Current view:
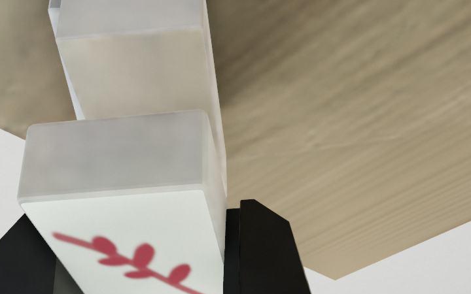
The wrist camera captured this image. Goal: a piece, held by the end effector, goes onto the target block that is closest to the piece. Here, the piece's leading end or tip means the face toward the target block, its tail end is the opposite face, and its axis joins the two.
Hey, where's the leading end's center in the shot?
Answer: x=152, y=207
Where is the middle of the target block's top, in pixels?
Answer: x=152, y=131
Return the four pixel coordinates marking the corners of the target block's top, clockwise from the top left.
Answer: x=51, y=39, x=204, y=26, x=227, y=199, x=116, y=206
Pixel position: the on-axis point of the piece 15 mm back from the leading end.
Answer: x=149, y=276
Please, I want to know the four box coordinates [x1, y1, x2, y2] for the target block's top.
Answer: [51, 26, 227, 206]
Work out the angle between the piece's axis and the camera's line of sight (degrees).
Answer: 60 degrees
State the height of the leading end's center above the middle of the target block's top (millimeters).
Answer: 26 mm
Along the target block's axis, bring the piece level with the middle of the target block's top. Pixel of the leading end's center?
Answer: x=156, y=107
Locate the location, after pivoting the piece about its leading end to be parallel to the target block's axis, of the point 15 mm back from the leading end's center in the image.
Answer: x=150, y=275
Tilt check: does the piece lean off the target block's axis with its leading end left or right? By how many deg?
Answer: 0 degrees
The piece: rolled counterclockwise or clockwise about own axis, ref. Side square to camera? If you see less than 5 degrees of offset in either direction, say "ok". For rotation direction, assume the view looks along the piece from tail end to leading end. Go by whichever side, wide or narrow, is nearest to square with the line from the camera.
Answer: counterclockwise
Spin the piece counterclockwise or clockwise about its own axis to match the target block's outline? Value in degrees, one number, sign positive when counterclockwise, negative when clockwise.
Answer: -2
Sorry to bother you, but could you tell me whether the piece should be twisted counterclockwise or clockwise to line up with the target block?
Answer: Clockwise
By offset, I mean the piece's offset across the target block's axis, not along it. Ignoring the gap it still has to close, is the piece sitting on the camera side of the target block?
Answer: Yes
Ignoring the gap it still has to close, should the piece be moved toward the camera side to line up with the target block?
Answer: No
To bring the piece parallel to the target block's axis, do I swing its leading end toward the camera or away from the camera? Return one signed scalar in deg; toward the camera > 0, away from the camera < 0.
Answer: -3
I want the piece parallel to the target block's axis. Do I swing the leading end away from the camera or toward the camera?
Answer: away
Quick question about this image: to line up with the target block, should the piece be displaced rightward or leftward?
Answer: It should be displaced leftward.
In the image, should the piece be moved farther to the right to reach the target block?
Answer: No
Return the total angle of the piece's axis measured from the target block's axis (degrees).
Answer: 3 degrees
